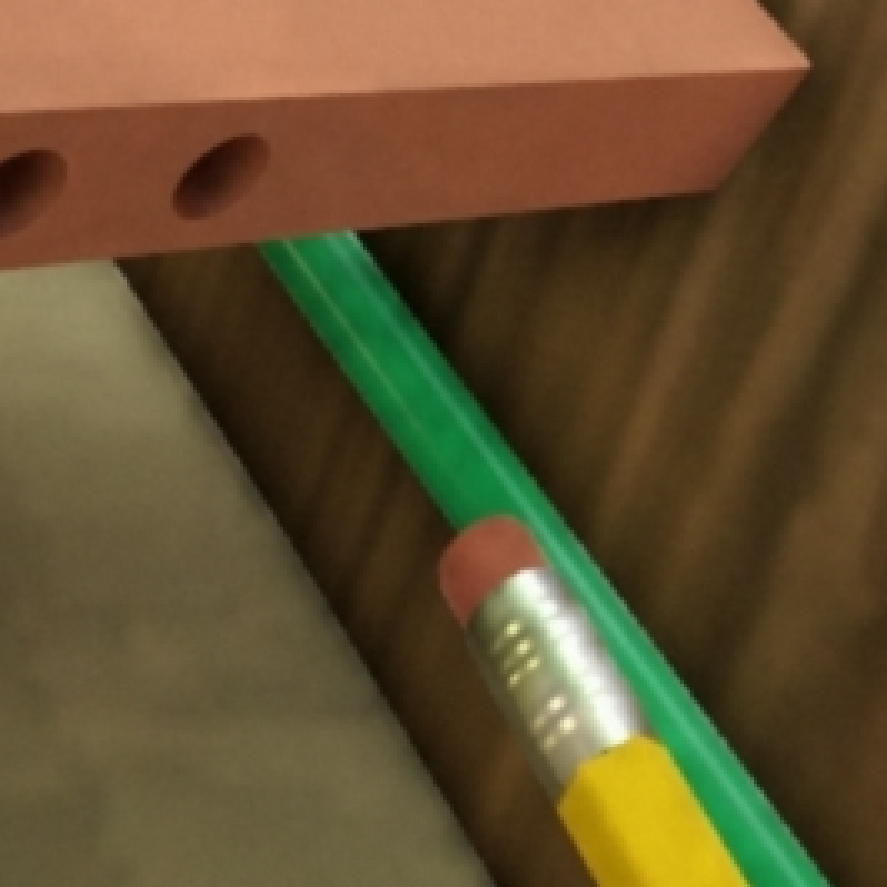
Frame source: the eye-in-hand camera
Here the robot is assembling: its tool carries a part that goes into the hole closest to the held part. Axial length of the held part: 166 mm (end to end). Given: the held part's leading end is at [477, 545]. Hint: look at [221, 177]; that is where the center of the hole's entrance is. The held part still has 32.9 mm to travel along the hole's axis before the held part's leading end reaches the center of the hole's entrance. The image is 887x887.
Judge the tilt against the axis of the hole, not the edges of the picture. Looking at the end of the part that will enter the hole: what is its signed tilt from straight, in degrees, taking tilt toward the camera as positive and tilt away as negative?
-15°
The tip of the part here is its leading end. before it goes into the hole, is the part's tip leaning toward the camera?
no
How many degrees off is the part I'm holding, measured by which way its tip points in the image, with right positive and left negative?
4°
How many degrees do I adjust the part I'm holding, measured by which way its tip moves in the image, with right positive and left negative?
-4°
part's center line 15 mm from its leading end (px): [585, 731]
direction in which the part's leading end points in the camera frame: [-0.39, -0.61, 0.68]
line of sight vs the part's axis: 56°
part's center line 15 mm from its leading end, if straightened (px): [612, 743]
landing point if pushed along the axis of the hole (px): [224, 174]
